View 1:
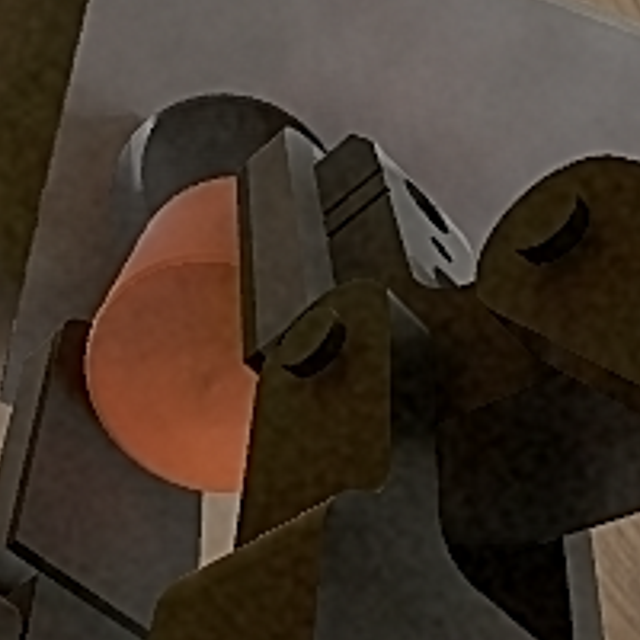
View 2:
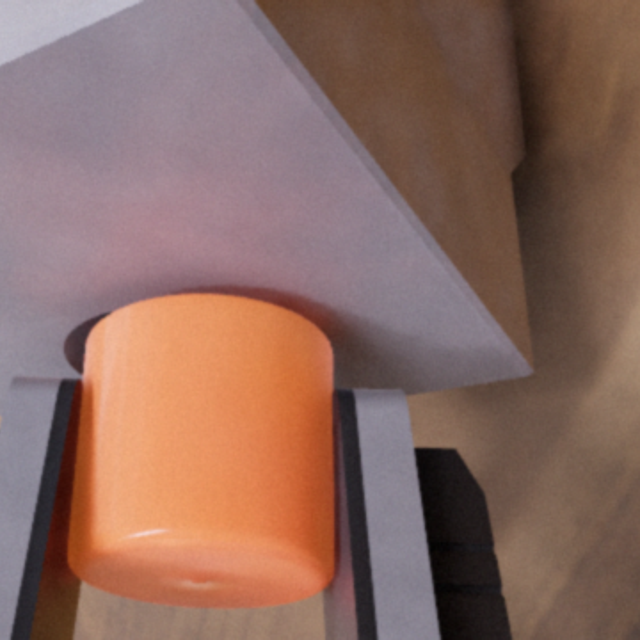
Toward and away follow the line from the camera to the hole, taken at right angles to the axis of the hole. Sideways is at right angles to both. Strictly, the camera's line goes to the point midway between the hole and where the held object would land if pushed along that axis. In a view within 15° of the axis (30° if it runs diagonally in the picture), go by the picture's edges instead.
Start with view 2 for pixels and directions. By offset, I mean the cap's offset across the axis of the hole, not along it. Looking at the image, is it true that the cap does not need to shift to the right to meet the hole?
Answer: Yes
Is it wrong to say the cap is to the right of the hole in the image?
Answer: No
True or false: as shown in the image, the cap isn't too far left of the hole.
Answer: True
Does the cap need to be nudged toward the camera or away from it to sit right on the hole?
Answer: Away from it
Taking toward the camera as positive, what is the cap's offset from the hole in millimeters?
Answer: 8.0 mm
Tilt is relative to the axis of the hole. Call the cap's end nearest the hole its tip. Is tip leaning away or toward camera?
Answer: away
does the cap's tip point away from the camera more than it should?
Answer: yes
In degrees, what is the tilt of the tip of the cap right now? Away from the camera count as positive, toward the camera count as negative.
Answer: +3°
